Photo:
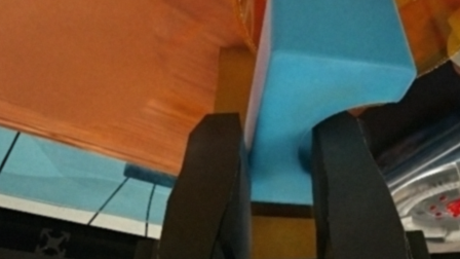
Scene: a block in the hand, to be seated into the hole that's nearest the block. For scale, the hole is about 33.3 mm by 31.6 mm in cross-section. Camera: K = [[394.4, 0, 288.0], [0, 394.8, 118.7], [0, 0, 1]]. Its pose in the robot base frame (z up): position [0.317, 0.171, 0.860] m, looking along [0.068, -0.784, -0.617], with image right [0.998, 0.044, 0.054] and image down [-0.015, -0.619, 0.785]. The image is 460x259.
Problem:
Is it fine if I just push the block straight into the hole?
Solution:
Not yet. Shift the block 4 mm farther from the camera. Then slide it straight in.
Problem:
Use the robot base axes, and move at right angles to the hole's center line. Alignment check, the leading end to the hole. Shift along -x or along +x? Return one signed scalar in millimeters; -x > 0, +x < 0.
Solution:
-1
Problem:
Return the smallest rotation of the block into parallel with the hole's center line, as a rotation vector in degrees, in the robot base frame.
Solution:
[0, 0, -1]
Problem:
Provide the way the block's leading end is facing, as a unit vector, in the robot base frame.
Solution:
[-0.15, -0.99, -0.01]
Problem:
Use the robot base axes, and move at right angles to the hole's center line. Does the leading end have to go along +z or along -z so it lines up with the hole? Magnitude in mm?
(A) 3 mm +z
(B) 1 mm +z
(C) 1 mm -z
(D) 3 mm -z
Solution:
D
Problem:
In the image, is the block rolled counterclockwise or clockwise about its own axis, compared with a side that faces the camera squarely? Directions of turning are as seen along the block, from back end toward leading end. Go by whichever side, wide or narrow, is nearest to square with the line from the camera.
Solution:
Counterclockwise
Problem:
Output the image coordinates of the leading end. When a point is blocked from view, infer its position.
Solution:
(287, 165)
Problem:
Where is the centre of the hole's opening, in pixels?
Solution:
(281, 178)
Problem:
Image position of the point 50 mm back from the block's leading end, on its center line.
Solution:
(324, 61)
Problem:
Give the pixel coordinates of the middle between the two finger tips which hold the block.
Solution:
(278, 131)
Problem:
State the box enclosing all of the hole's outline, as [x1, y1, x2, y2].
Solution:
[236, 140, 327, 219]
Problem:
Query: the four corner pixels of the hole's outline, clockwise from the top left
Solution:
(239, 140), (320, 148), (327, 219), (236, 214)
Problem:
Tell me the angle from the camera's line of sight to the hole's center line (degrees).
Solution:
32°
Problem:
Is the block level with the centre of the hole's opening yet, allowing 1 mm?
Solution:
No
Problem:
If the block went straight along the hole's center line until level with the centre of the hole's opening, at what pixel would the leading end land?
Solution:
(279, 186)
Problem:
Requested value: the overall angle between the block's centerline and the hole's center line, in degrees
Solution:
1°
